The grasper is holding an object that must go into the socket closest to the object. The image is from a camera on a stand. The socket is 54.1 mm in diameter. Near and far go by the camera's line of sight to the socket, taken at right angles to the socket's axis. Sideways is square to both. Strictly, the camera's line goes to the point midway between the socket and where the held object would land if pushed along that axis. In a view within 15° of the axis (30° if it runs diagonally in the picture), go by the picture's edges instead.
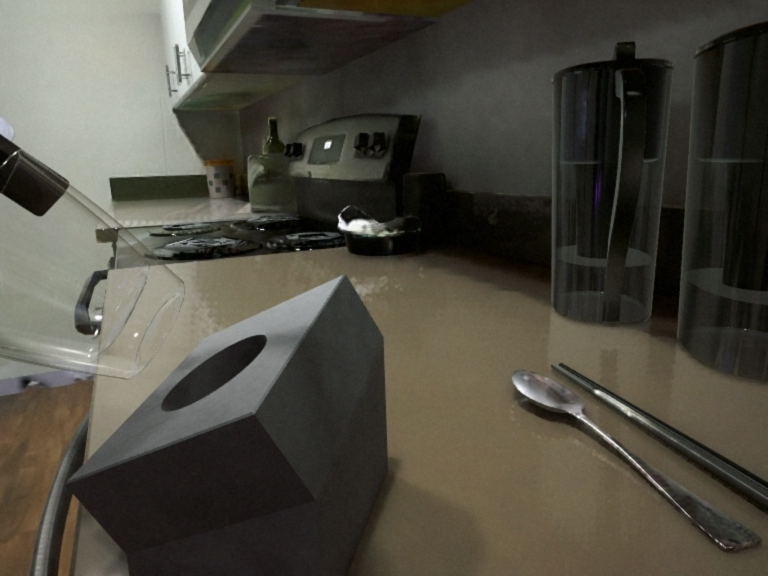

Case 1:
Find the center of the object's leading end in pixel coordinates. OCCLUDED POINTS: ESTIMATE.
(158, 330)
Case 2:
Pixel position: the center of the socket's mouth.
(214, 370)
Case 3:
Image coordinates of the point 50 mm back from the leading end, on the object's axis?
(37, 272)
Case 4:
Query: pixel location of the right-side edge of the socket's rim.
(265, 335)
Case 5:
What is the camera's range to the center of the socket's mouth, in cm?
27.0 cm
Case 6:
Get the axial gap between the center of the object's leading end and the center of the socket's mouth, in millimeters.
29 mm
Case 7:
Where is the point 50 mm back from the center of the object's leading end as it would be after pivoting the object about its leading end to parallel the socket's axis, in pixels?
(83, 229)
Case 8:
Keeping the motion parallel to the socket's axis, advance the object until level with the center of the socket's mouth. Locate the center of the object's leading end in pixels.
(198, 384)
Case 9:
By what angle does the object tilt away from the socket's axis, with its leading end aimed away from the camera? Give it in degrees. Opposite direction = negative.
+7
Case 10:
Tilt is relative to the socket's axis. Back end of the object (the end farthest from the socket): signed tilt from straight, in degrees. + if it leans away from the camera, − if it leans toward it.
-7°
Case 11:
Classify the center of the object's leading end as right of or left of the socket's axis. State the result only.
left
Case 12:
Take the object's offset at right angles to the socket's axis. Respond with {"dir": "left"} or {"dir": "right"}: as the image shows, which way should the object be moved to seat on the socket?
{"dir": "right"}
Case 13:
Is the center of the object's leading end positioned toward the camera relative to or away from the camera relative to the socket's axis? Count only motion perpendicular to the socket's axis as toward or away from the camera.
toward
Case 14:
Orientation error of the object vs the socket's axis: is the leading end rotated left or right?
right
